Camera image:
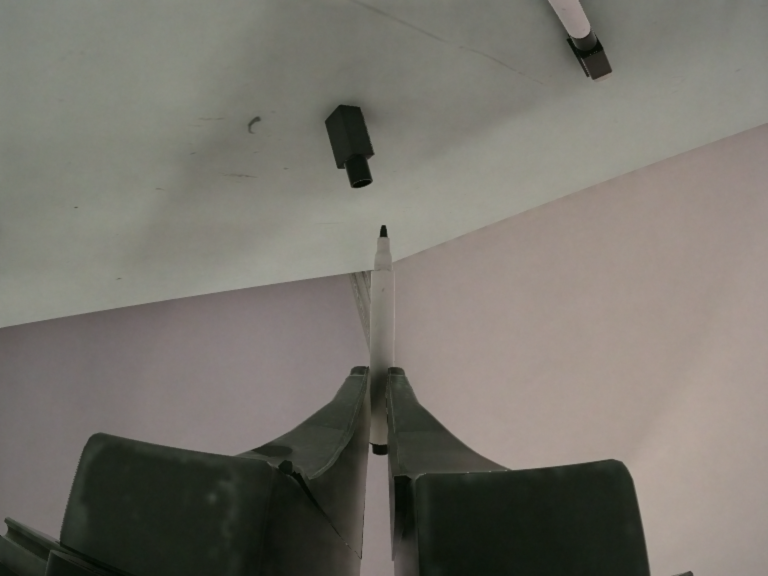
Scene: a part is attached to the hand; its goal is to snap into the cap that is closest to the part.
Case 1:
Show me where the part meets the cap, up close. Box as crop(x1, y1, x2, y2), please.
crop(280, 130, 470, 320)
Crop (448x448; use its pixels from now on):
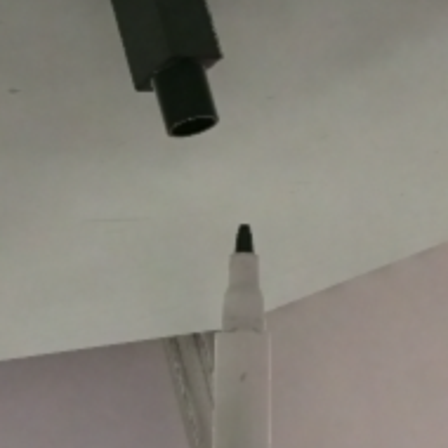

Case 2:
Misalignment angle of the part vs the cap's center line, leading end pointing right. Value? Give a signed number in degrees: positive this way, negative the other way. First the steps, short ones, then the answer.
Leading end at [244, 224]
30 mm back along its center line: [242, 406]
If it were straight, that would be at [294, 400]
The difference has a component of 52.4 px left
At about 6.22 px/mm, that's 52.4 / 6.22 = 8.4 mm
Its tail end leans asin(8.4 / 30) = 16° that way, so its leading end points right
So: 16

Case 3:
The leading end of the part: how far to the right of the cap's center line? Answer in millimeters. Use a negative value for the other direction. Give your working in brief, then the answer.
Leading end at [244, 224], cap at [193, 126]
Gap along the axis ≈ 18.0 mm
Pushed straight in, it lands at [215, 125]
Its miss has a component of 22.1 px right
Scale that way ≈ 5.97 px/mm
Offset = 22.1 / 5.97 = 3.7 mm
So: 3.7

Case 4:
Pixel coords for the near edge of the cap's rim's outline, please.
[190, 119]

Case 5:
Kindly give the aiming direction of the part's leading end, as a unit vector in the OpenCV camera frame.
[0.01, -1.00, 0.08]
